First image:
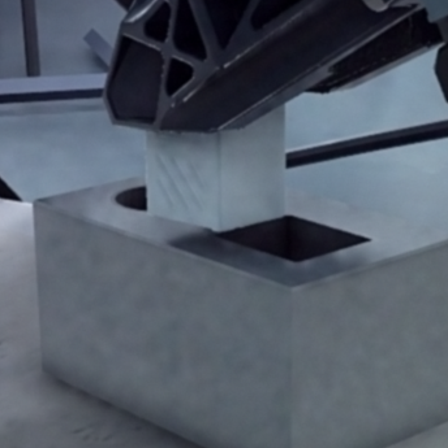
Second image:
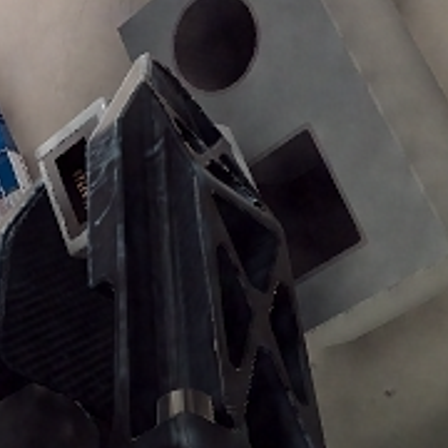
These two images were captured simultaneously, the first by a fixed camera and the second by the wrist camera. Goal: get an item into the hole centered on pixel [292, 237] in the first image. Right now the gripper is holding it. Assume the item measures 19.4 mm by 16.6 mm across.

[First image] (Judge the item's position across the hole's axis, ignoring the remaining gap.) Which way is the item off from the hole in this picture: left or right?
left
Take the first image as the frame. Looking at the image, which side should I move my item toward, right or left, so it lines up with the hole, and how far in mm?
Right, 13.6 mm
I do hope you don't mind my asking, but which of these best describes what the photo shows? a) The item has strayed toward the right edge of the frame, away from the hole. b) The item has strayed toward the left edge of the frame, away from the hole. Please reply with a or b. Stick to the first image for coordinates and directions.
b
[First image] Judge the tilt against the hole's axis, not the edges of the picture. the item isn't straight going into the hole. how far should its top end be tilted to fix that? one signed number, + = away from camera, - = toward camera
-4°
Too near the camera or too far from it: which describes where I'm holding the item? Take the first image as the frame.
Too near the camera.
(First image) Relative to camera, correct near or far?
Far
